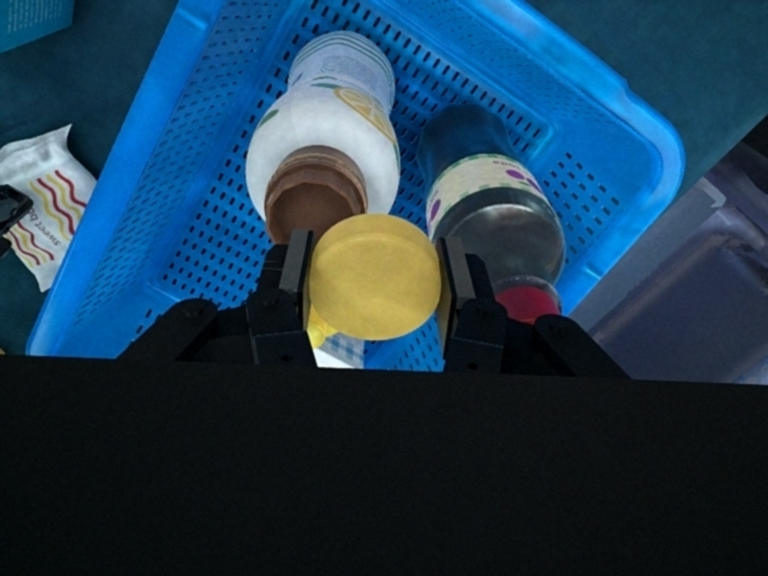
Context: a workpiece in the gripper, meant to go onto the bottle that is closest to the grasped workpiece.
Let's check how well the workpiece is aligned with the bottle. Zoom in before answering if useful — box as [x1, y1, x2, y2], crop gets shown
[170, 30, 540, 400]
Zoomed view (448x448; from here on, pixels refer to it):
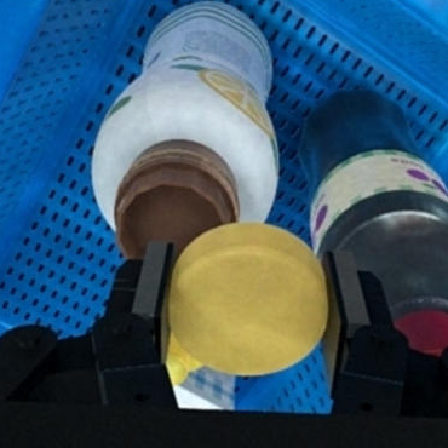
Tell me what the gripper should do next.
Tilt the workpiece's rear end 7 deg towards the camera, pivoting on its leading end. Shift the workpiece 0.0228 m left and 0.0034 m away from the camera. Then guide it straight on.
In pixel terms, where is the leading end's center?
(248, 286)
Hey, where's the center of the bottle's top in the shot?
(172, 234)
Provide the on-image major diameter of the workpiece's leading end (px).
153 px
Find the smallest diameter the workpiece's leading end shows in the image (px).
125 px
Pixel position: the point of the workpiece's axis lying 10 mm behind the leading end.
(248, 309)
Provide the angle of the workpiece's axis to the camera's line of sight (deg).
35 deg
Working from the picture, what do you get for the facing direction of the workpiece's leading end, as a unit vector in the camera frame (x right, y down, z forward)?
[0.00, -0.60, 0.80]
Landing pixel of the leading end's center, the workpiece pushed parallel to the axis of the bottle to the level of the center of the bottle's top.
(249, 233)
